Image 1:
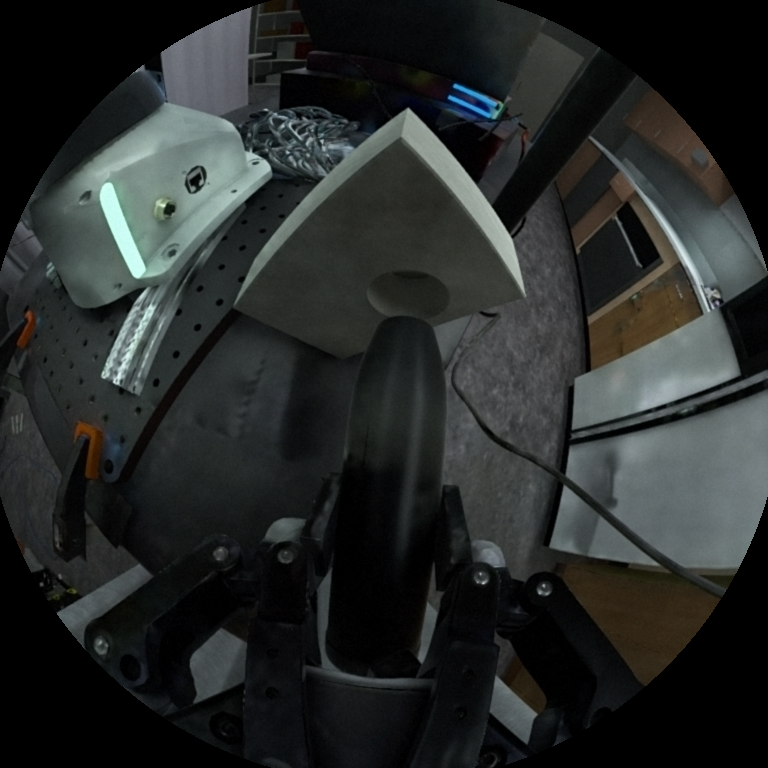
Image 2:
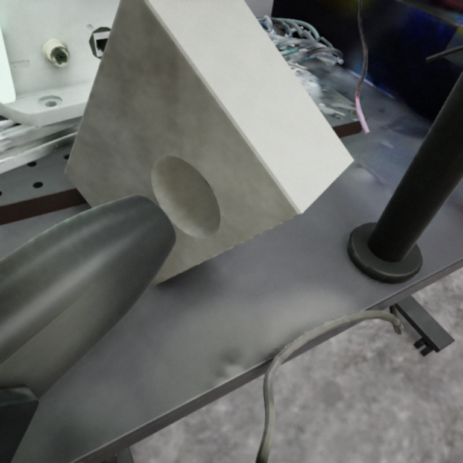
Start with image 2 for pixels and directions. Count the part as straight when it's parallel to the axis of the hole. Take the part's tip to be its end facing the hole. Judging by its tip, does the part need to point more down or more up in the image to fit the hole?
down

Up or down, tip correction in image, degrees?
Down 4°

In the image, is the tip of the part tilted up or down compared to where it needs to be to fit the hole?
up

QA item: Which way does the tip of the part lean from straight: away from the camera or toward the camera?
The tip leans 2° toward the camera.

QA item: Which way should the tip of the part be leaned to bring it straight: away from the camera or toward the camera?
The tip should be leaned 2° away from the camera.
